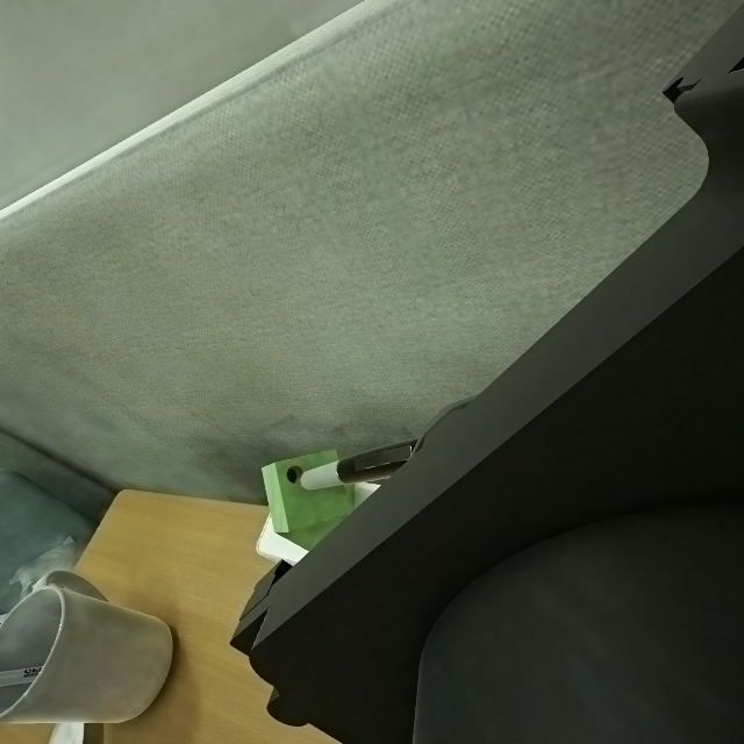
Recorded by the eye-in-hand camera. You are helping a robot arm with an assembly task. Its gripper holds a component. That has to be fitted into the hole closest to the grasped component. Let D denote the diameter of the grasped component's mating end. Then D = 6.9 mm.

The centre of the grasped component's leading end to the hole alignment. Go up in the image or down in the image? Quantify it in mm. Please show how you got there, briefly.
Leading end at [297, 483], hole at [295, 474]
Gap along the axis ≈ 2.5 mm
Pushed straight in, it lands at [296, 483]
Its miss has a component of 9.0 px down in the image
Scale that way ≈ 1.72 px/mm
Offset = 9.0 / 1.72 = 5.2 mm
Answer: 5.2 mm up
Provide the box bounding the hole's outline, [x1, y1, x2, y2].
[287, 465, 303, 483]
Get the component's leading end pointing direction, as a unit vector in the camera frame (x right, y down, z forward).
[-0.48, 0.29, 0.83]
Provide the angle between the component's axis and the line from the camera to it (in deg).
20
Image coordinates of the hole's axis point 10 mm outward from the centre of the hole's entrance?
[301, 472]
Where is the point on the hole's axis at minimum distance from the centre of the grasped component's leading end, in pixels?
[296, 473]
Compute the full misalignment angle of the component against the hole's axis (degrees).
1
